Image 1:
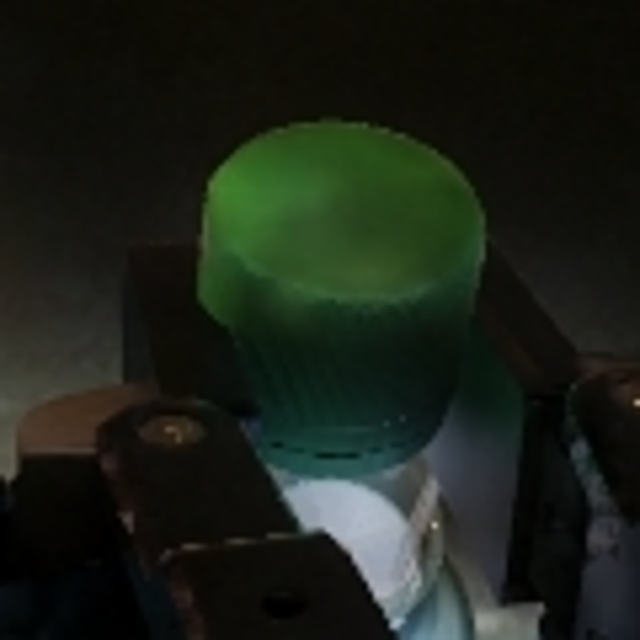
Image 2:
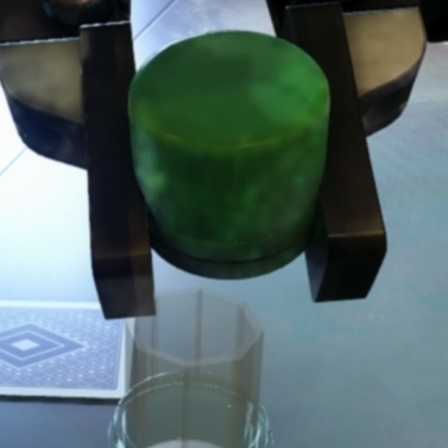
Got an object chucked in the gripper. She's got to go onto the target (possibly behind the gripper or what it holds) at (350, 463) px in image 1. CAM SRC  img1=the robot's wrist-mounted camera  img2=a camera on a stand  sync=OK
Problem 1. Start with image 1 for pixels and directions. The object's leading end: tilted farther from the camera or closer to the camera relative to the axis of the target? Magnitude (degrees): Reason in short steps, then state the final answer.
If it were straight, the object would be seen about 26° from end-on
It's seen about 43° from end-on
Its back end leans 43 - 26 = 17° farther from the camera, so its leading end points closer to the camera
So: 17° closer

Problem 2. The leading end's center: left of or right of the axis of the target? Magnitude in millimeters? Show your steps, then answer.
Leading end at (323, 381), target at (350, 463)
Gap along the axis ≈ 19.3 mm
Pushed straight on, it lands at (310, 459)
Its miss has a component of 40.0 px left
Scale that way ≈ 9.31 px/mm
Offset = 40.0 / 9.31 = 4.3 mm
So: 4.3 mm left
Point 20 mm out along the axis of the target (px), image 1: (368, 382)
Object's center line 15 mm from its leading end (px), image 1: (339, 269)
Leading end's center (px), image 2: (228, 213)
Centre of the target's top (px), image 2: (194, 323)
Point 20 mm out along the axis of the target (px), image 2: (197, 206)
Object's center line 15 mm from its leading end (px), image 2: (227, 131)
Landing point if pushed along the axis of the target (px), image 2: (223, 327)

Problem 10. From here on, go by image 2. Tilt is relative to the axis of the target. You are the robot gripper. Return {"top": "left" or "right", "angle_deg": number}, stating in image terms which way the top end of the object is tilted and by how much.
{"top": "left", "angle_deg": 2}

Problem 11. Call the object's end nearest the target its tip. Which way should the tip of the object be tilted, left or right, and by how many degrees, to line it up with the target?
Left, 2 degrees

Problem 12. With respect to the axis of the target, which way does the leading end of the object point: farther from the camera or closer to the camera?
Farther

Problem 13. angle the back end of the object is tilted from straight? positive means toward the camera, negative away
+17°
